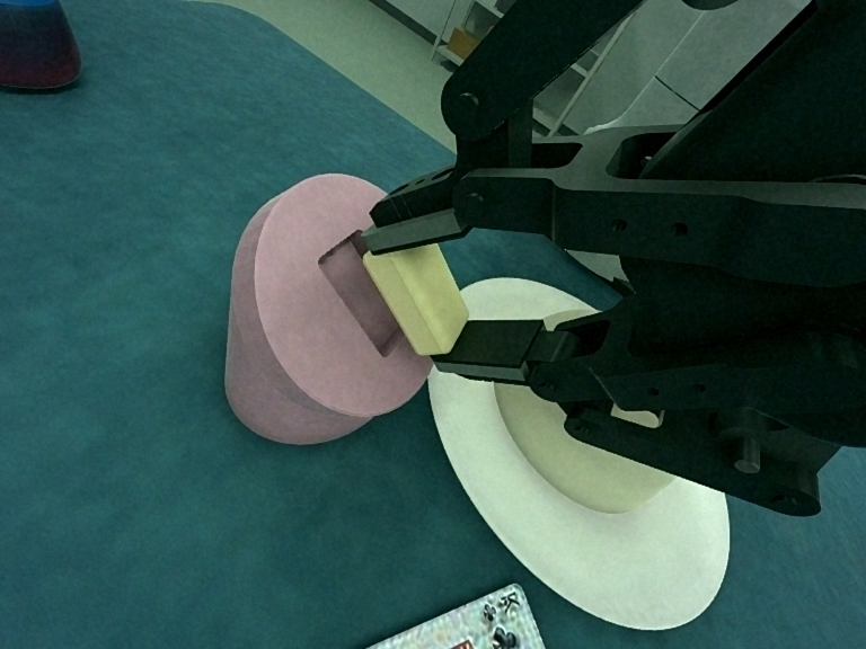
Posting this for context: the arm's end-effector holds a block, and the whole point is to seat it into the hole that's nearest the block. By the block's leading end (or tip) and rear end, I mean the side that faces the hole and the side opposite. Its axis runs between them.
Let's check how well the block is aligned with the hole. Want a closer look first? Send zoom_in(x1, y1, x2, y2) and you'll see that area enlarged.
zoom_in(230, 160, 480, 410)
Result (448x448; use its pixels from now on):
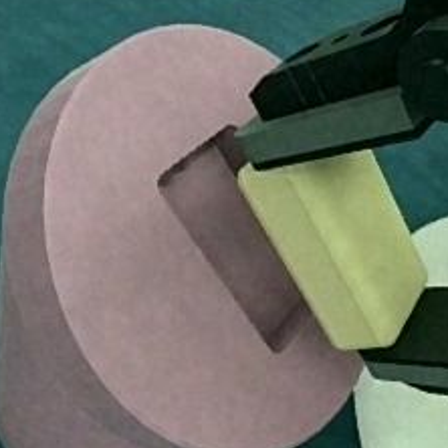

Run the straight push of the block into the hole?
Not yet. Swing the block's rear end 4 deg toward the camera, pivoting on its leading end. Shift the block 2.3 mm up in the image and 1.1 mm toward the camera. Then guide it straight in.

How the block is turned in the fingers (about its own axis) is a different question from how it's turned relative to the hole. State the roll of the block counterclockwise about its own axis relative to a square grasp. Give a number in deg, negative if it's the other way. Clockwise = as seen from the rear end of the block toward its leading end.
0

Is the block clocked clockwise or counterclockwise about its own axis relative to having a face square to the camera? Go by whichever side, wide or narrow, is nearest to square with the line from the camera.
counterclockwise
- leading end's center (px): (311, 239)
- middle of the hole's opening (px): (255, 240)
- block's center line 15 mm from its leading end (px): (373, 227)
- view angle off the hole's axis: 45 deg
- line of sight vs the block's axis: 53 deg
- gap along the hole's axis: 14.5 mm
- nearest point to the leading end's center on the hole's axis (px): (305, 228)
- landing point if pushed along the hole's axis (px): (261, 250)
